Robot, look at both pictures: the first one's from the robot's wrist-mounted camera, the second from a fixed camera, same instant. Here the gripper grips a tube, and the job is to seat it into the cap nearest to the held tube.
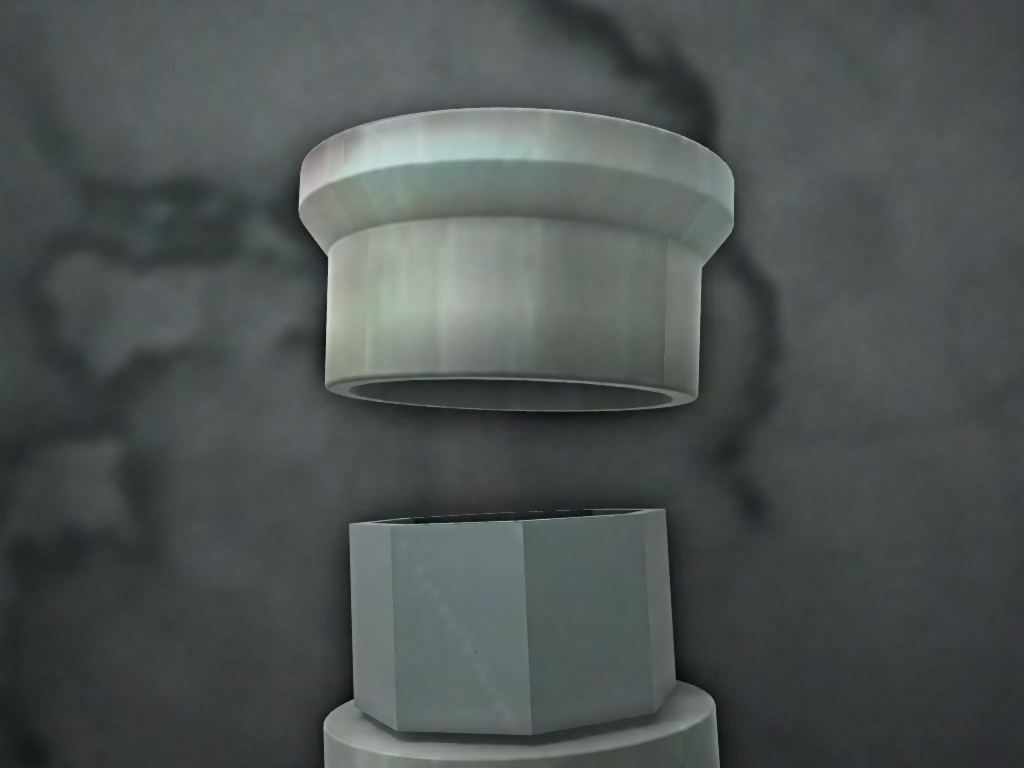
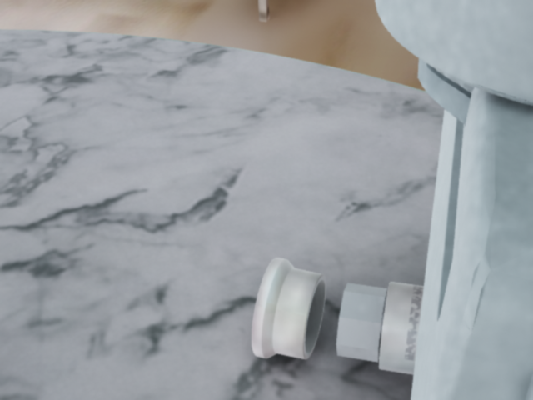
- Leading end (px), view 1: (509, 515)
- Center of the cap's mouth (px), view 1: (511, 397)
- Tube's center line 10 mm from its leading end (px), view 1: (515, 650)
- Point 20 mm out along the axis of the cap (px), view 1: (504, 658)
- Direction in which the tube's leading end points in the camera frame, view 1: [-0.05, -0.99, 0.11]
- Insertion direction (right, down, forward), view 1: [0.03, -0.99, 0.10]
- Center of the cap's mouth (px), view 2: (315, 316)
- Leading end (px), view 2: (342, 318)
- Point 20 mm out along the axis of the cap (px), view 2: (374, 329)
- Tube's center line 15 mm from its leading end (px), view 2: (387, 325)
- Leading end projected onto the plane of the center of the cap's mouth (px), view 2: (315, 313)
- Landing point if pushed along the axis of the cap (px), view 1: (512, 395)
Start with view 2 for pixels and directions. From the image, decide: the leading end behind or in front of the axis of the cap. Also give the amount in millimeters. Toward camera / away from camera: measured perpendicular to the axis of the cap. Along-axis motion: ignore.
1.2 mm in front
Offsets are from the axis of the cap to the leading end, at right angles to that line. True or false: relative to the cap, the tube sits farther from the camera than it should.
False
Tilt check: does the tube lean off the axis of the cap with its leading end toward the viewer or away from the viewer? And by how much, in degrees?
3° toward
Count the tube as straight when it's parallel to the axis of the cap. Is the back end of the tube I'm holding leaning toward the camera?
No.
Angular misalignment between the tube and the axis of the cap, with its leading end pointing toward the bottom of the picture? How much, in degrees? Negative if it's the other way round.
+3
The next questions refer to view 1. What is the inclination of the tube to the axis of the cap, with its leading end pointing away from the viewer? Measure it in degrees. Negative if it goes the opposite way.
0
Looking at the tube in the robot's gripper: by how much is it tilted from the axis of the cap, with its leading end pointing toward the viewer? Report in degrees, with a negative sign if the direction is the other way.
0
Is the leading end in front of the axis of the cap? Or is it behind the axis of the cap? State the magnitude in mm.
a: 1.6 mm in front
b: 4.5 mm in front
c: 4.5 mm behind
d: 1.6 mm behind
a
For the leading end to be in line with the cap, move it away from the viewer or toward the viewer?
Away
